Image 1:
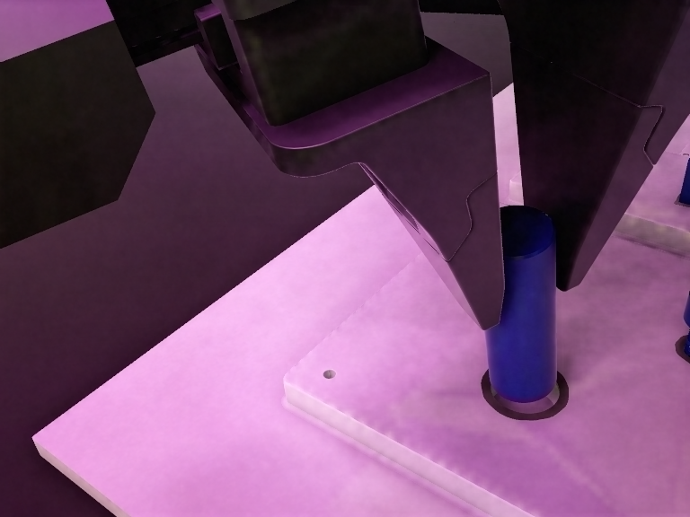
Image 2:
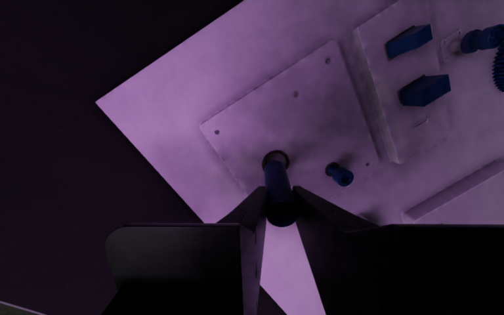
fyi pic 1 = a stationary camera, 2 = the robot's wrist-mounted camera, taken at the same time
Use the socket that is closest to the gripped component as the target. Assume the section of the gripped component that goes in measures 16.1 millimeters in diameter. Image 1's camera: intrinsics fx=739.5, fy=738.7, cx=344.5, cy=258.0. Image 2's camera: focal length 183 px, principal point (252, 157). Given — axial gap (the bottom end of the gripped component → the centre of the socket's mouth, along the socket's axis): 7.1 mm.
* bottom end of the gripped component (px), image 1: (522, 376)
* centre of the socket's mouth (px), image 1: (524, 388)
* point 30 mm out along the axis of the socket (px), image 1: (533, 296)
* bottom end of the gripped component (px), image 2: (274, 169)
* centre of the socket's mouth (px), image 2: (275, 163)
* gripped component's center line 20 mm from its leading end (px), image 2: (277, 184)
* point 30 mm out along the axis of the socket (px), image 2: (287, 180)
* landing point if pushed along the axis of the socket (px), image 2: (272, 166)
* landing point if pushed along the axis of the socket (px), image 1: (520, 396)
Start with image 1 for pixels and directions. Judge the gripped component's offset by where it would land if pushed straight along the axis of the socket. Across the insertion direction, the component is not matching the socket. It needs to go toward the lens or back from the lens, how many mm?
Back from the lens, 3.2 mm.
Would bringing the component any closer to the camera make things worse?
Yes
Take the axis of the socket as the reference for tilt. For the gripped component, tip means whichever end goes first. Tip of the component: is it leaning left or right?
Right.
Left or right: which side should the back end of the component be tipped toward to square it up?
Right
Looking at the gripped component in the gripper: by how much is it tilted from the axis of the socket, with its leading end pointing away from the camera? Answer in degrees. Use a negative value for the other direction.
10
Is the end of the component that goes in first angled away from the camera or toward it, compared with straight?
away
